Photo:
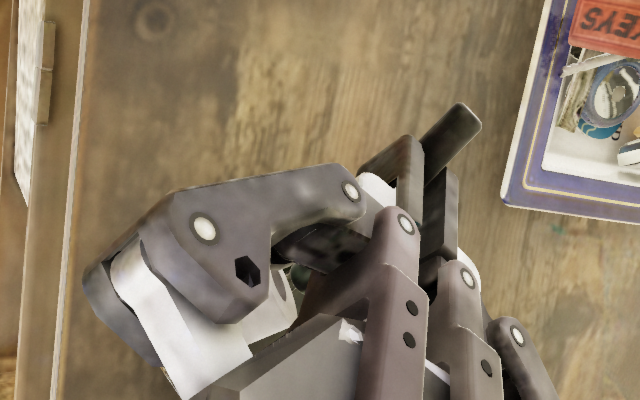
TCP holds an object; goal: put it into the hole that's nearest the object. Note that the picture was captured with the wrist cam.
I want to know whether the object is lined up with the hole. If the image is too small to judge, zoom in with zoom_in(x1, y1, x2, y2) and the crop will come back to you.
zoom_in(240, 250, 360, 370)
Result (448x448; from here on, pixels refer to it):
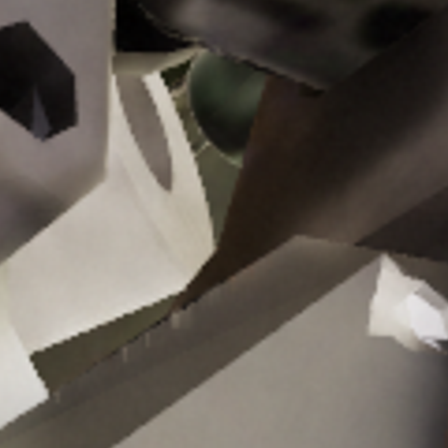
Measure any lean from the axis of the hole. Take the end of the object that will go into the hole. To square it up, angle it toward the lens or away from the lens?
Toward the lens
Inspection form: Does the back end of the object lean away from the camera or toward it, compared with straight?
The back end leans 12° toward the camera.
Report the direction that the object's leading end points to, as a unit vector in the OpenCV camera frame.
[-0.67, 0.69, 0.27]
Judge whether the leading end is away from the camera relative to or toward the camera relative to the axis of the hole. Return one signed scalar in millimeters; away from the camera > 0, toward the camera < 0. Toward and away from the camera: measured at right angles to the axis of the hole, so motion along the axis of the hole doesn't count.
-1.9
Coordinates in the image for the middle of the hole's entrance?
(143, 118)
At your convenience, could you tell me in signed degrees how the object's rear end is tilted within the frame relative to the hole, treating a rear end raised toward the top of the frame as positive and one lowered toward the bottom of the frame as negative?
+20°
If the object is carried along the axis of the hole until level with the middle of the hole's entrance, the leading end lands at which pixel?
(153, 153)
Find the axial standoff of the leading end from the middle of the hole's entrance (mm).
6.0 mm
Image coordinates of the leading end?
(220, 125)
